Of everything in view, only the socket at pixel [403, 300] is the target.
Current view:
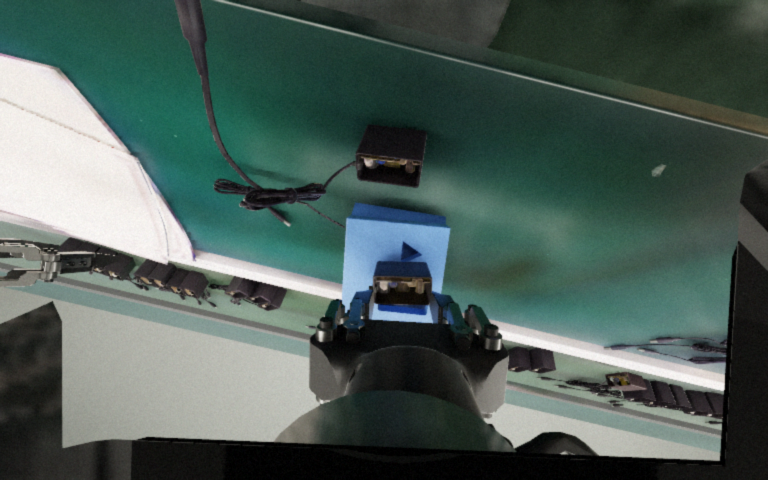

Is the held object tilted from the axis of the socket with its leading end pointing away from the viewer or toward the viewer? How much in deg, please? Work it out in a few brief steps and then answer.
Leading end at [401, 273]
30 mm back along its center line: [402, 286]
If it were straight, that would be at [402, 284]
The difference has a component of 1.2 px away from the viewer
At about 1.08 px/mm, that's 1.2 / 1.08 = 1.1 mm
Its tail end leans asin(1.1 / 30) = 2° that way, so its leading end points toward the viewer
So: 2 degrees toward
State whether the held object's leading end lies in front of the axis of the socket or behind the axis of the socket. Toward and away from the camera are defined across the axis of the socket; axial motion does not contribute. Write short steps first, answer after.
Leading end at [401, 273], socket at [403, 300]
Gap along the axis ≈ 4.1 mm
Pushed straight in, it lands at [401, 272]
Its miss has a component of 28.2 px toward the viewer
Scale that way ≈ 0.93 px/mm
Offset = 28.2 / 0.93 = 30.3 mm
So: In front
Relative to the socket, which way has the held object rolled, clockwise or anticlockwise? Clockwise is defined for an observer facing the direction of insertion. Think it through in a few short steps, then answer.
Across its leading end, its midline runs from [376, 273] to [426, 274]
Matched to the socket, that would run from [376, 271] to [426, 276]
So it's rolled about 5° anticlockwise
So: Anticlockwise
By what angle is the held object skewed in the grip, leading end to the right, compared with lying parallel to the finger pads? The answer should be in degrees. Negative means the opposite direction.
0
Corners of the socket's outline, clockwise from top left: [379, 285], [430, 290], [426, 315], [377, 310]
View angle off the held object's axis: 21 degrees
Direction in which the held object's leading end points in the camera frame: [0.05, -0.23, 0.97]
